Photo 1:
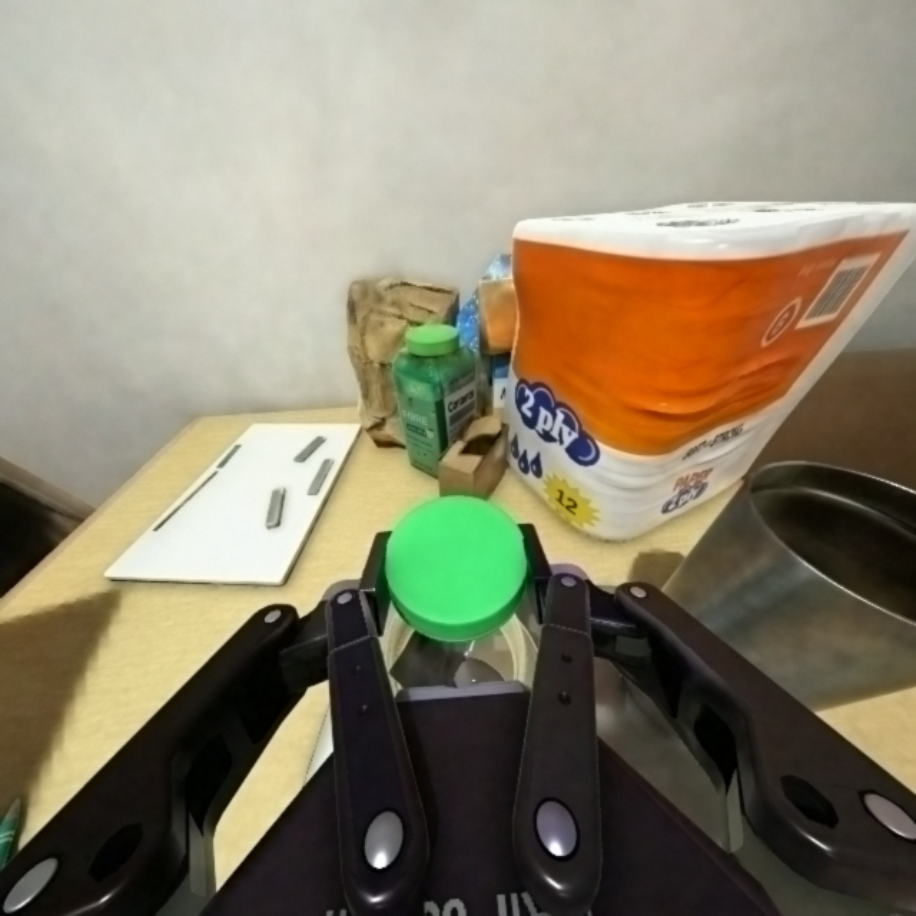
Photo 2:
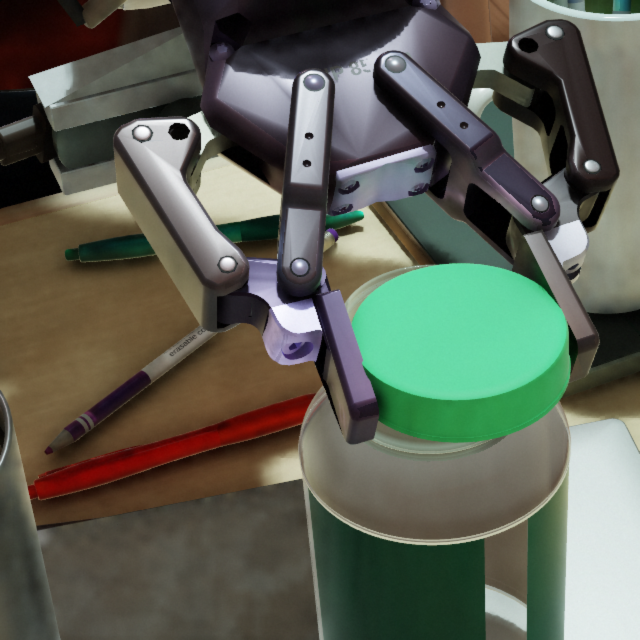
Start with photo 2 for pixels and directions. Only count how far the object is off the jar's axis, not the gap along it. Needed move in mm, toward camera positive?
-26.4 mm
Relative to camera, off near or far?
Near
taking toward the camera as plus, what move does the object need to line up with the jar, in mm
-26.4 mm
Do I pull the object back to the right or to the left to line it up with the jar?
left
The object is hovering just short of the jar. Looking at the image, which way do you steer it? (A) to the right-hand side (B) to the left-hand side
B
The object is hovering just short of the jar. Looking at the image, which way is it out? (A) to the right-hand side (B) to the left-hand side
A
